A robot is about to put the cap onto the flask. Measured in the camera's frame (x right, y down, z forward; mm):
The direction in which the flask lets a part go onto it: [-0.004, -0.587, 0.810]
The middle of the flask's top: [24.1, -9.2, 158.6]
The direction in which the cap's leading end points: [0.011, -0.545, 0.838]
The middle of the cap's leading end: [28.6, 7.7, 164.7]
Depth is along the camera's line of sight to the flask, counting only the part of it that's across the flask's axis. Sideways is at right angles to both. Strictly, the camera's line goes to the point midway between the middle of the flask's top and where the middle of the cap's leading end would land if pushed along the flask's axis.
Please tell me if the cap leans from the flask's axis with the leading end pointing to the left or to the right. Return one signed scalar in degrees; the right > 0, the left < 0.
0

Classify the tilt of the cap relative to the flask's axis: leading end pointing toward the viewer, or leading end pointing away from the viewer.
Away

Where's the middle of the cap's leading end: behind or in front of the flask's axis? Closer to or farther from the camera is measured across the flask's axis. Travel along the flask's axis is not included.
Behind
